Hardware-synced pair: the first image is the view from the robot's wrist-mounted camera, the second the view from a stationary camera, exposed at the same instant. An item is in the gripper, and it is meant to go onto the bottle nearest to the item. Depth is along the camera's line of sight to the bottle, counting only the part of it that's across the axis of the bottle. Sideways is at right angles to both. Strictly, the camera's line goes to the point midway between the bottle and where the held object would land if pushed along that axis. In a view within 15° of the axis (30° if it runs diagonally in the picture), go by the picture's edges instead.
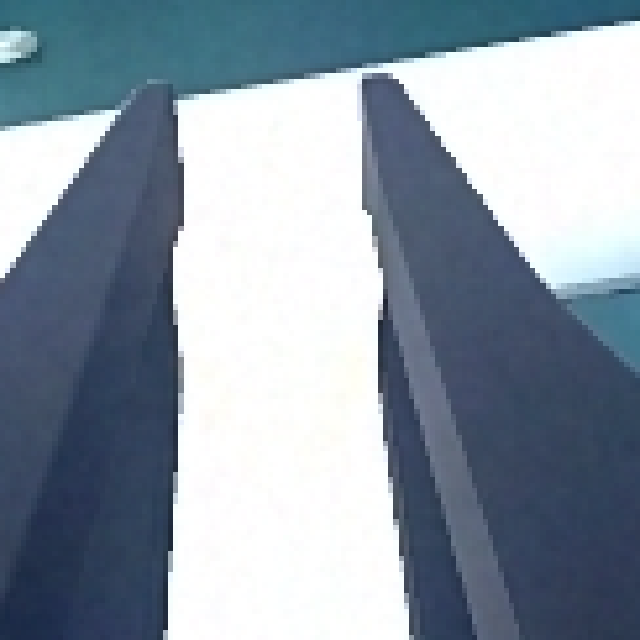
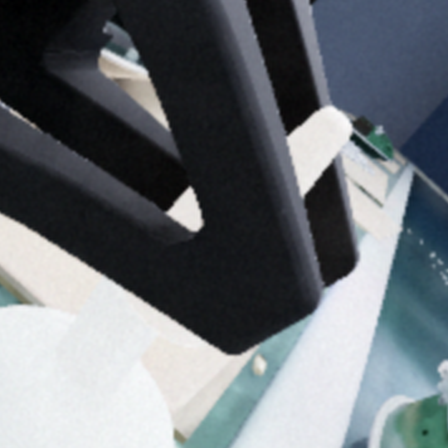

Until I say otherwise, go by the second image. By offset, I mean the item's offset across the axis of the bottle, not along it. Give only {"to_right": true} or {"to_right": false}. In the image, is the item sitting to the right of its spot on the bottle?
{"to_right": true}
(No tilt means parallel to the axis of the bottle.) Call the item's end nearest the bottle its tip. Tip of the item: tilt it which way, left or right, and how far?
4.4° to the right
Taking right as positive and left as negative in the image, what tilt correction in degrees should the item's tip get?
4.4°
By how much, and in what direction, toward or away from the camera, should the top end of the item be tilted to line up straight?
8.4° away from the camera
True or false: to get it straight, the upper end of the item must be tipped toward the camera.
False
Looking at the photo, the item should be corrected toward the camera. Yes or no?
No
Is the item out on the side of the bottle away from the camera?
No
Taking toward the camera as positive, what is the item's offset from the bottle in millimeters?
5.7 mm
